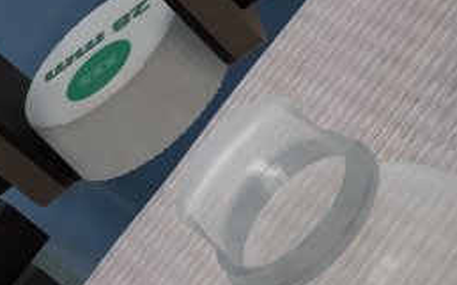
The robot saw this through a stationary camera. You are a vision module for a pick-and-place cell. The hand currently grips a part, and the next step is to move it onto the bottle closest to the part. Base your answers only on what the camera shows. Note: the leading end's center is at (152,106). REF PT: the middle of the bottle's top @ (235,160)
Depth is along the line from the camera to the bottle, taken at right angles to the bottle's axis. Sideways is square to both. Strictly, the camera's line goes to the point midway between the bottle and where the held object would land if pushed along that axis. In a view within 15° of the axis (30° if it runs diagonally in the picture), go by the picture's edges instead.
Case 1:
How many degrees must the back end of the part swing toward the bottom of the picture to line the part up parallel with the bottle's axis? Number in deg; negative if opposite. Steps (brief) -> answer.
Leading end at (152,106)
10 mm back along its center line: (110,61)
If it were straight, that would be at (107,65)
The difference has a component of 4.9 px toward the top of the picture
At about 6.6 px/mm, that's 4.9 / 6.6 = 0.7 mm
Its back end leans asin(0.7 / 10) = 4° that way, so its leading end points toward the bottom of the picture
Answer: 4

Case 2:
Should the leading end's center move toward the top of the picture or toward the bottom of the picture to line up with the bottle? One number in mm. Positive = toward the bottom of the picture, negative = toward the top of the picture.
-2.5
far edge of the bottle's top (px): (208,135)
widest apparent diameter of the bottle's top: 163 px
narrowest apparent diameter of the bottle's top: 75 px
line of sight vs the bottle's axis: 63°
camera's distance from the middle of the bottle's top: 28.1 cm
